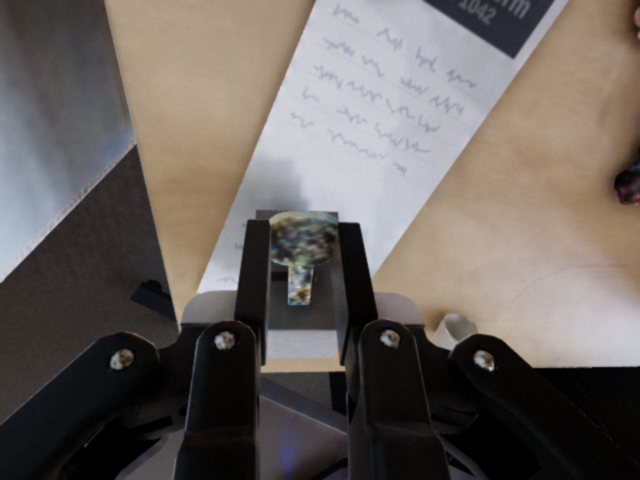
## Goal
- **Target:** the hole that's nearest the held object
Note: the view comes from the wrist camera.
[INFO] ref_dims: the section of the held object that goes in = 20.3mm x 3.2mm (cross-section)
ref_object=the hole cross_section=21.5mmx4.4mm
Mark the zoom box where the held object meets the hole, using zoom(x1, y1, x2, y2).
zoom(220, 200, 390, 370)
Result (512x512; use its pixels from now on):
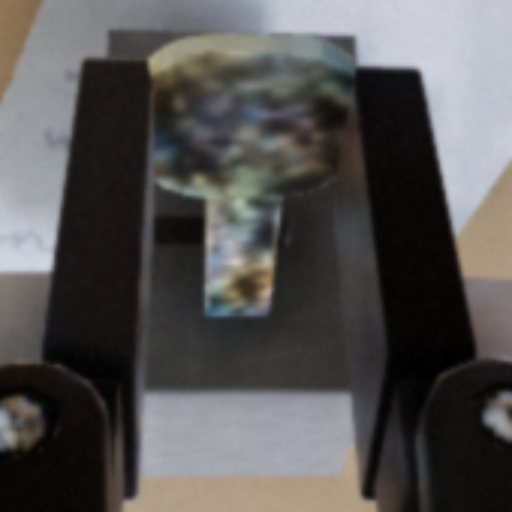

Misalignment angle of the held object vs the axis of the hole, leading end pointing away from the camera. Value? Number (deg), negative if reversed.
-7

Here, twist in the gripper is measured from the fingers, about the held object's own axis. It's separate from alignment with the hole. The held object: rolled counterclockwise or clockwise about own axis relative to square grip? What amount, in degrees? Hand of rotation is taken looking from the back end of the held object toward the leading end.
Counterclockwise, 2°

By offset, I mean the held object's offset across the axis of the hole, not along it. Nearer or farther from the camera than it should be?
nearer

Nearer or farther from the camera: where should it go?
farther

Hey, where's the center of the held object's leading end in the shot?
(236, 305)

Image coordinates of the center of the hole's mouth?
(213, 230)

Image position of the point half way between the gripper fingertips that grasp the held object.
(247, 136)

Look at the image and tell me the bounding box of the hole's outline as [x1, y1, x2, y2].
[134, 215, 290, 245]

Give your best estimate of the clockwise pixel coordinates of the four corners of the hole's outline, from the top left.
(136, 215), (290, 217), (290, 245), (134, 244)

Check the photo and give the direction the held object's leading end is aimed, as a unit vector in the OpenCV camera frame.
[-0.08, 0.60, 0.80]

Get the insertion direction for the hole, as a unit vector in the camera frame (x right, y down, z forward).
[-0.08, 0.50, 0.86]

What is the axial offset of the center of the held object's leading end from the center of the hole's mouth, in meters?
0.001 m

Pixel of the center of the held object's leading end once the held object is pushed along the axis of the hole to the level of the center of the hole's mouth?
(236, 308)

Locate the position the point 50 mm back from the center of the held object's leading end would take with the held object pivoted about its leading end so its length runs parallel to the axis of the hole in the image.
(253, 117)
